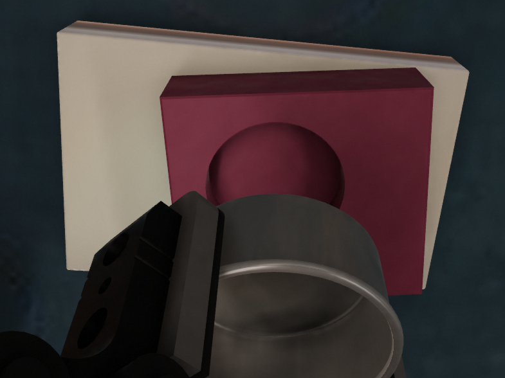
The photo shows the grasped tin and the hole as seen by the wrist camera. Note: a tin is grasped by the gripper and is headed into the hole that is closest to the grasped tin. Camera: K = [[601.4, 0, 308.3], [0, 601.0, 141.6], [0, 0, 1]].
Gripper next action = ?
Tilt the tin's back end 15° nearer to the camera, pivoting on its leading end. Move the tin 17 mm further from the camera. Then slide it straight in.
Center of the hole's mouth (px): (275, 187)
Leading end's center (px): (275, 270)
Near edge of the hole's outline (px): (274, 122)
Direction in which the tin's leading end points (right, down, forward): [-0.03, -0.58, 0.81]
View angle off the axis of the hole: 25°
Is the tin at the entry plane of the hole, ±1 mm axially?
No
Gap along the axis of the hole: 78 mm
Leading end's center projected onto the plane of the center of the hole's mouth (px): (272, 144)
